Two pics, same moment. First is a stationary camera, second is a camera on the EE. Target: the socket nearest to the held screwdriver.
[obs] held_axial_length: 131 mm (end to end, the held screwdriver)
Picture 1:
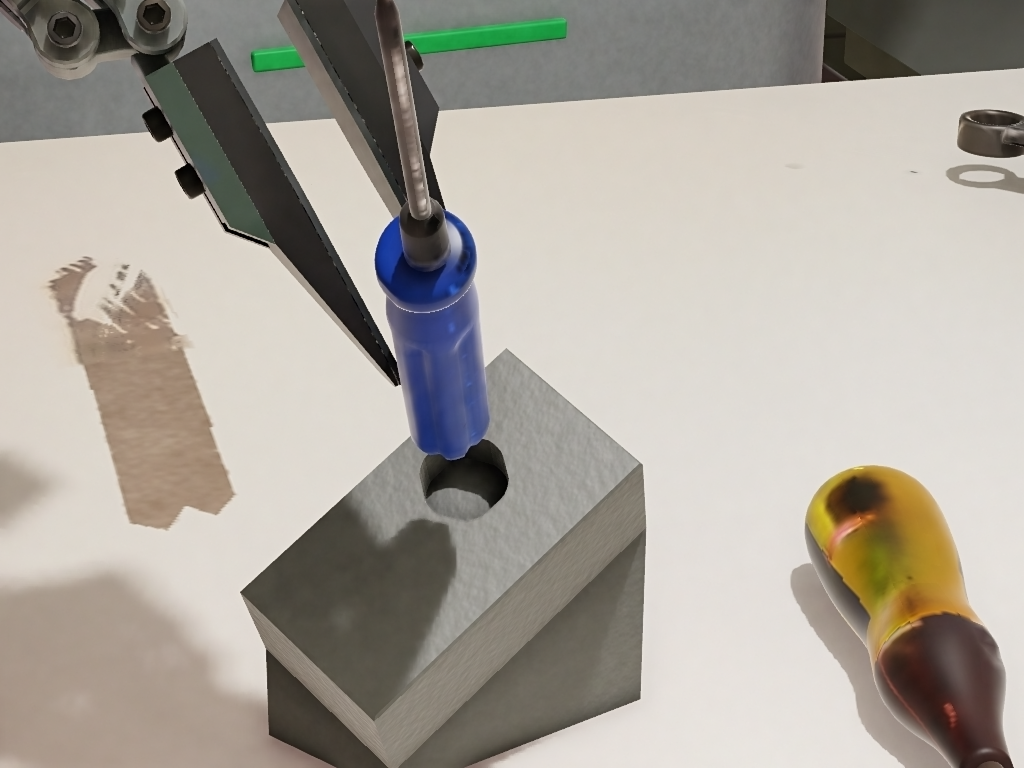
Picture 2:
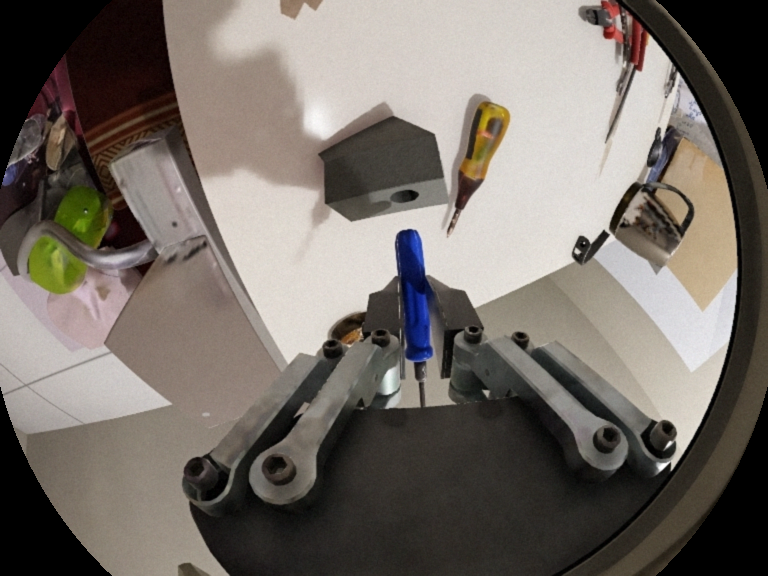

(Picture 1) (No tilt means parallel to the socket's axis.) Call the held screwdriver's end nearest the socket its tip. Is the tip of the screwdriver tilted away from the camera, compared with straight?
Yes
